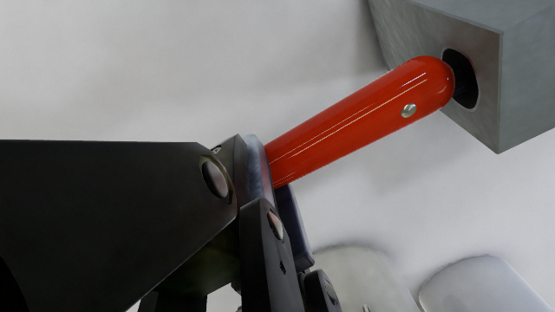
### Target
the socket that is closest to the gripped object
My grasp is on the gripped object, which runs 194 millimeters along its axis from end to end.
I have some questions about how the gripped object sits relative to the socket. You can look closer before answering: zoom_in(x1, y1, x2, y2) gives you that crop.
zoom_in(270, 0, 540, 270)
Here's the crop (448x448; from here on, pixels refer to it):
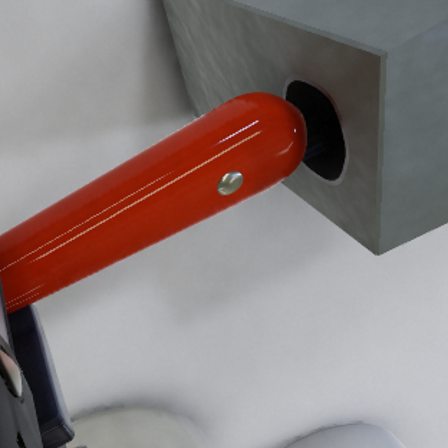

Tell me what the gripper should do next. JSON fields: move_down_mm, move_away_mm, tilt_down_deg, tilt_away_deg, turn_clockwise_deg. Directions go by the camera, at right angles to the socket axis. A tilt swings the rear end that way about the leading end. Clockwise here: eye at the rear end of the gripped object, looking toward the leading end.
{"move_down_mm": 3.2, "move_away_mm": -0.2, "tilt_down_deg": 1, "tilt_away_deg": 0, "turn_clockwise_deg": 0}
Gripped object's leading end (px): (298, 120)
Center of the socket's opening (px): (313, 132)
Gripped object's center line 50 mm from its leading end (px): (50, 249)
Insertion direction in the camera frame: [0.86, -0.47, -0.17]
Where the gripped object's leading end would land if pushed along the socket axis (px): (303, 117)
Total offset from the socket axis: 3.2 mm
